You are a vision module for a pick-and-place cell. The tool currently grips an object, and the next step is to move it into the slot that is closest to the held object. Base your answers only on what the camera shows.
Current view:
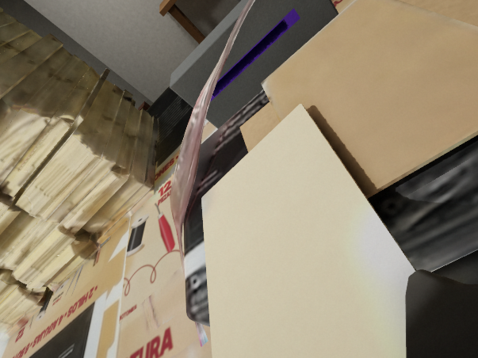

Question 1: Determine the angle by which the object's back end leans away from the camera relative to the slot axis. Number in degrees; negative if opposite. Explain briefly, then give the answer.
Leading end at x=246, y=155
50 mm back along its center line: x=271, y=243
If it were straight, that would be at x=269, y=242
The difference has a component of 1.2 px farther from the camera
At about 1.69 px/mm, that's 1.2 / 1.69 = 0.7 mm
Its back end leans asin(0.7 / 50) = 1° that way, so its leading end points closer to the camera
Answer: +1
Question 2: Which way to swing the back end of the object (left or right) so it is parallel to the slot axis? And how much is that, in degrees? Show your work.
Leading end at x=246, y=155
50 mm back along its center line: x=271, y=243
If it were straight, that would be at x=269, y=242
The difference has a component of 1.2 px right
At about 2.89 px/mm, that's 1.2 / 2.89 = 0.4 mm
Its back end leans asin(0.4 / 50) = 0° that way
Answer: 0°
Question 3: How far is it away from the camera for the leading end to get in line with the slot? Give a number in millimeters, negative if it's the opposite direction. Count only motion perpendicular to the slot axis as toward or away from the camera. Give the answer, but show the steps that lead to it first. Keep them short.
Leading end at x=246, y=155, slot at x=246, y=60
Gap along the axis ≈ 104.5 mm
Pushed straight in, it lands at x=225, y=74
Its miss has a component of 4.8 px farther from the camera
Scale that way ≈ 1.3 px/mm
Offset = 4.8 / 1.3 = 3.7 mm
Answer: -3.7
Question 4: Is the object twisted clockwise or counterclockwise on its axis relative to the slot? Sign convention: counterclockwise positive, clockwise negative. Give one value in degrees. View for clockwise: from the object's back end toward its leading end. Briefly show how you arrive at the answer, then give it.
Across its leading end, its midline runs from x=202, y=197 to x=301, y=103
Matched to the slot, that would run from x=197, y=195 to x=306, y=108
So it's rolled about 6° counterclockwise
Answer: +6
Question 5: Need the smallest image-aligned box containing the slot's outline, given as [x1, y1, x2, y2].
[208, 19, 289, 96]
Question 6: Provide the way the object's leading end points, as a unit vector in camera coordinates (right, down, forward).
[-0.14, -0.64, 0.76]
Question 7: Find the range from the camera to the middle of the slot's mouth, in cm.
22.5 cm
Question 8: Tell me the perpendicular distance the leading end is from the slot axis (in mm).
18.7
